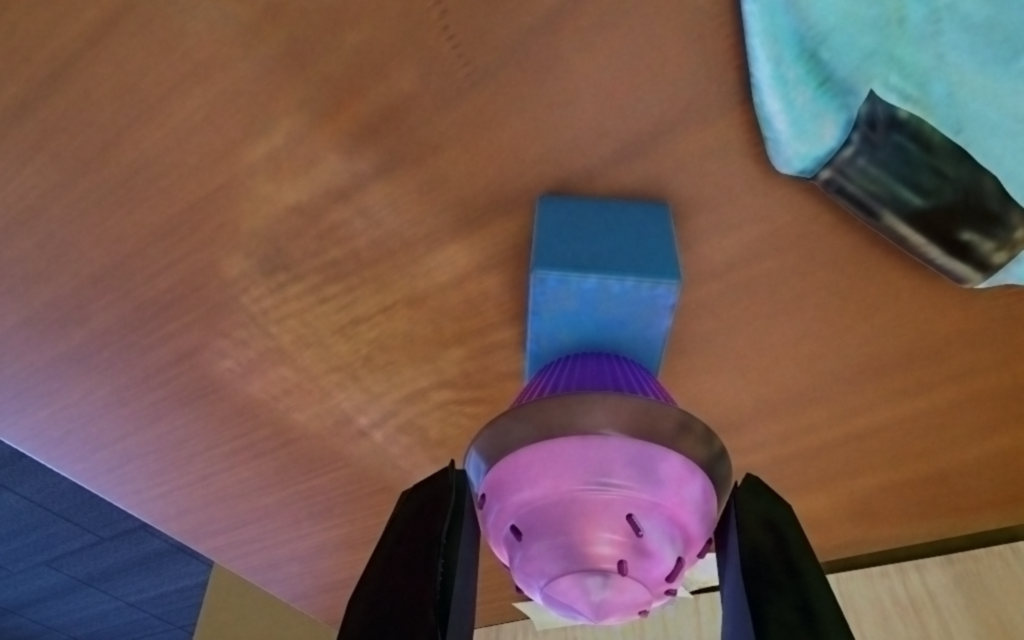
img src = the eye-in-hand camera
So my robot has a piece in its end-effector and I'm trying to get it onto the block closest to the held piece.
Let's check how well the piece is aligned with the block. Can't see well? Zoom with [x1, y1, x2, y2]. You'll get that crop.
[420, 130, 930, 640]
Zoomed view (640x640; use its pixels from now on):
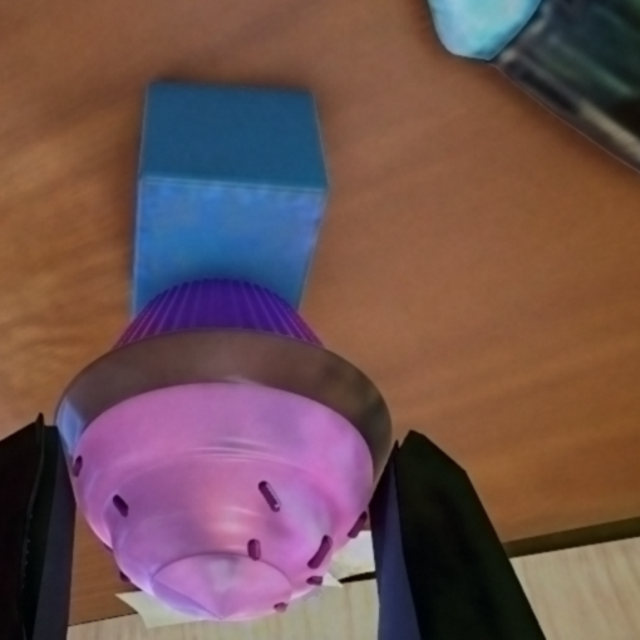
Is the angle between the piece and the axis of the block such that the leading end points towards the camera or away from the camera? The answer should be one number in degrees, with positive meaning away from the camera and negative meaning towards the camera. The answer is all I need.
1
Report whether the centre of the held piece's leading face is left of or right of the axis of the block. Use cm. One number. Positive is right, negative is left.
0.0
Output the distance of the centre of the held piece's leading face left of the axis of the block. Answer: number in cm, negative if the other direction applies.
0.0
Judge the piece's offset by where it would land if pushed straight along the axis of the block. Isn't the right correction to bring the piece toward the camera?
Yes
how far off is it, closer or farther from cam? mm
farther, 4 mm
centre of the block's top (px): (215, 309)
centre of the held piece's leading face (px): (217, 331)
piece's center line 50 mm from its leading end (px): (221, 602)
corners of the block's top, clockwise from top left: (136, 175), (332, 188), (275, 412), (126, 400)
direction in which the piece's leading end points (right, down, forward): [0.08, -0.67, 0.74]
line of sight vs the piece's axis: 48°
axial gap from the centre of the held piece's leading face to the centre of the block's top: 0.2 cm
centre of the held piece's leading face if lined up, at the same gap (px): (215, 317)
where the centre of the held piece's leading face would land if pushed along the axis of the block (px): (217, 323)
